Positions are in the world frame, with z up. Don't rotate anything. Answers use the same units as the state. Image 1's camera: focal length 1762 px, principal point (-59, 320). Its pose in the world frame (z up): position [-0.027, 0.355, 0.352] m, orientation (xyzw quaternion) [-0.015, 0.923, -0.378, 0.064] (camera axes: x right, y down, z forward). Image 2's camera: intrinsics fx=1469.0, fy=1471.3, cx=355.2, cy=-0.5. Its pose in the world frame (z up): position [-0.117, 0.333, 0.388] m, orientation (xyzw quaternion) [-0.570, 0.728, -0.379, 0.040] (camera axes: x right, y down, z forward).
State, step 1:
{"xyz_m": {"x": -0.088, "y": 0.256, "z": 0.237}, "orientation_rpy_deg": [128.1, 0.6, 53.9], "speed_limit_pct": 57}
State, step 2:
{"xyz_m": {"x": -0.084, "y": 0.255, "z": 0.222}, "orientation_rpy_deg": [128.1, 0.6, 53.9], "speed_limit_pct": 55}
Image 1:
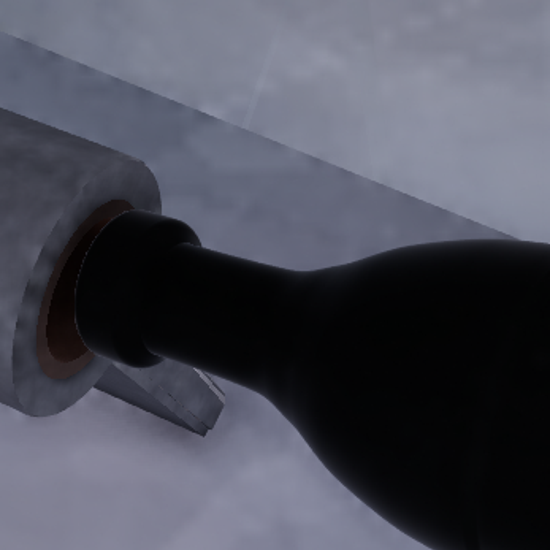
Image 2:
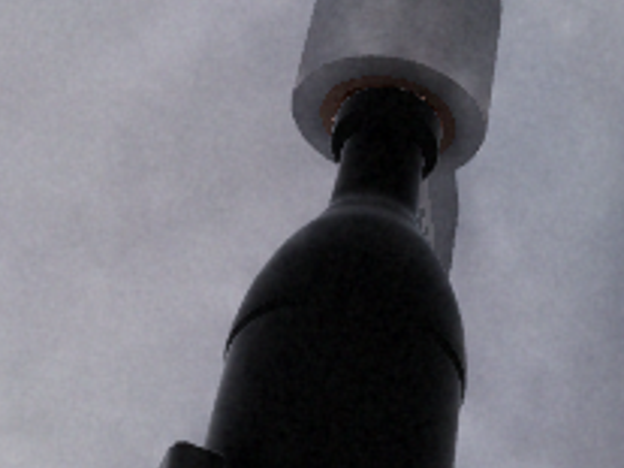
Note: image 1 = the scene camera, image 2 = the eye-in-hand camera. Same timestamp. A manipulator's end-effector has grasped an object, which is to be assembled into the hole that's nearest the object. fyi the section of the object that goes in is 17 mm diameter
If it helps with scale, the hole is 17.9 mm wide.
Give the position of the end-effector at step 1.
{"x": -0.088, "y": 0.256, "z": 0.237}

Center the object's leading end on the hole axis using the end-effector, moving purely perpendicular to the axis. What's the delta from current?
{"x": -0.001, "y": -0.001, "z": -0.004}
